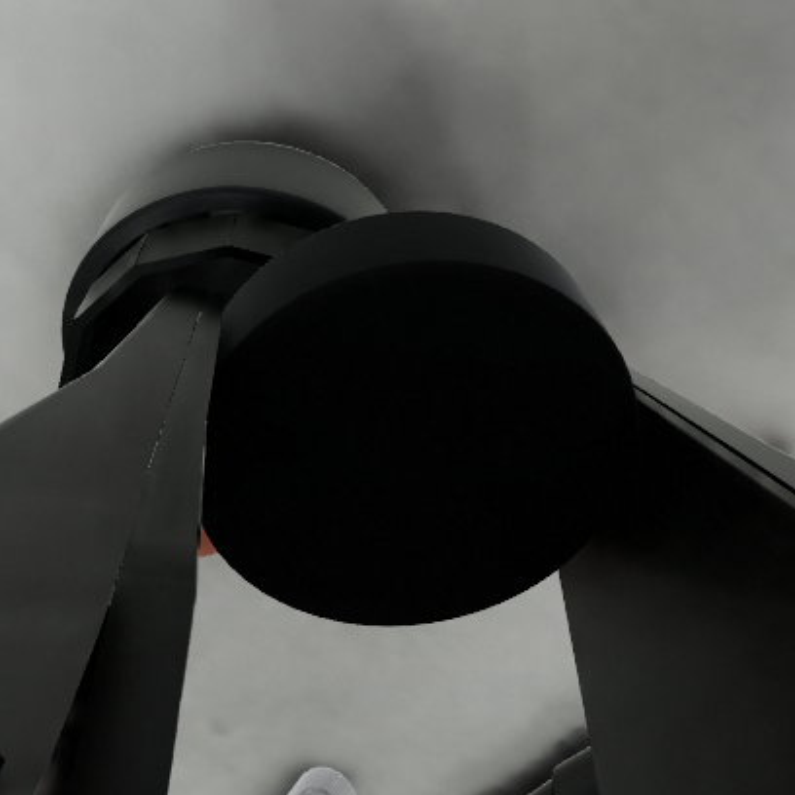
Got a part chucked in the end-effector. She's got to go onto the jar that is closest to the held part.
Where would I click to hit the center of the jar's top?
(234, 400)

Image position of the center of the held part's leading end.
(405, 394)

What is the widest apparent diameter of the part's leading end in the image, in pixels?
408 px

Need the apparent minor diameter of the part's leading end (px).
332 px

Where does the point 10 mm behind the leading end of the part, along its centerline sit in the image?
(417, 449)

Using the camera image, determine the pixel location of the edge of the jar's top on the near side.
(234, 247)

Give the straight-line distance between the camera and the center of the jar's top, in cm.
11.0 cm

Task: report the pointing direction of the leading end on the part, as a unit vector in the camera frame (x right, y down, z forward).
[-0.14, -0.44, 0.89]

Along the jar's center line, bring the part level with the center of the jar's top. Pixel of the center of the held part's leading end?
(403, 373)

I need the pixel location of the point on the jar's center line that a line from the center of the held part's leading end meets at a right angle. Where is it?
(230, 422)

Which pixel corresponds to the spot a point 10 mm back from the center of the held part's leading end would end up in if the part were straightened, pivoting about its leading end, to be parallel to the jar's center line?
(411, 450)

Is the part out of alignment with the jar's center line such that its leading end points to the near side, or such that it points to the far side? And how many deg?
Far side, 1 degree

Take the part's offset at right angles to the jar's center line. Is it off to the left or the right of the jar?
right

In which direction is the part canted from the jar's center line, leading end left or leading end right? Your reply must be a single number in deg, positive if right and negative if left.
-4

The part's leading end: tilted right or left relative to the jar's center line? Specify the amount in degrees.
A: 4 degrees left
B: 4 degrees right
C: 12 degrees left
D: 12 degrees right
A

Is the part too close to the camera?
Yes.
